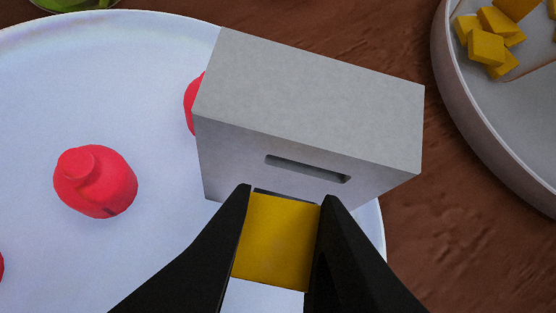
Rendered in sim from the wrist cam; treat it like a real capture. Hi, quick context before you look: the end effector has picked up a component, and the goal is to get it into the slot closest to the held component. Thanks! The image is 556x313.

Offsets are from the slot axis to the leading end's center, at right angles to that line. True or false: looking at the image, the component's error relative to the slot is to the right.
False
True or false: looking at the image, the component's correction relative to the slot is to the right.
True
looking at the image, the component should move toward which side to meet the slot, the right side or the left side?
the right side
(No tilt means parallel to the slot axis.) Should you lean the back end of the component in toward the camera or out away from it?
toward
